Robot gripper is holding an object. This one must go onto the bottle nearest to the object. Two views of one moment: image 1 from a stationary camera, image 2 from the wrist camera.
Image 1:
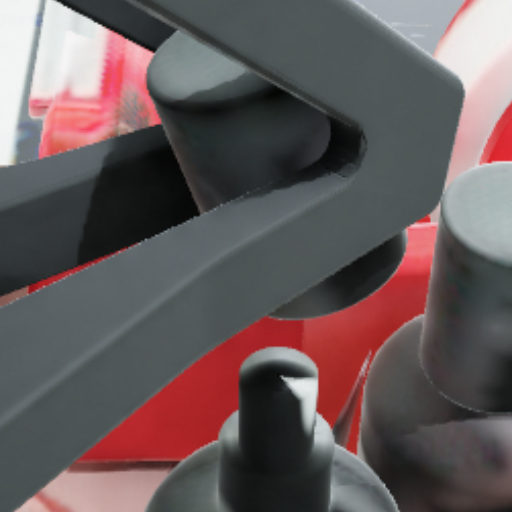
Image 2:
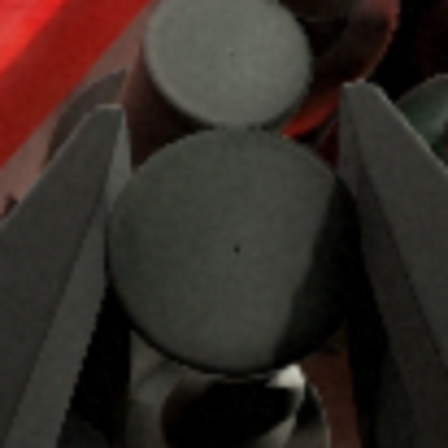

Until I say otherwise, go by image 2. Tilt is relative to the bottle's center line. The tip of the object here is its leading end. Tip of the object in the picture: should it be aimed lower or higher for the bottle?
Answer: lower
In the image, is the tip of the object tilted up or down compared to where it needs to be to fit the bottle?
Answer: up
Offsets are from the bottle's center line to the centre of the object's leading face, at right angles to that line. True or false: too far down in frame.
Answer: False
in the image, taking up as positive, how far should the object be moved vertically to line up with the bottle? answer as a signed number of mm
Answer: -9 mm
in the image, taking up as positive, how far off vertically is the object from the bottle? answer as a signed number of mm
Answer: +9 mm
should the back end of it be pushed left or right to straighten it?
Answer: right
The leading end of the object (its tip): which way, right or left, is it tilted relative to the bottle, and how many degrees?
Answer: Right, 14°
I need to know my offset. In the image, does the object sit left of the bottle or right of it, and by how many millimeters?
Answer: Left of it, 5 mm
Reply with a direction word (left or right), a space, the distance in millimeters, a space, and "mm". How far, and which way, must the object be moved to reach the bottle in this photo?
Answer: right 5 mm
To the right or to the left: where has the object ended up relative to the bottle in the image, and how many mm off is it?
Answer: To the left, 5 mm
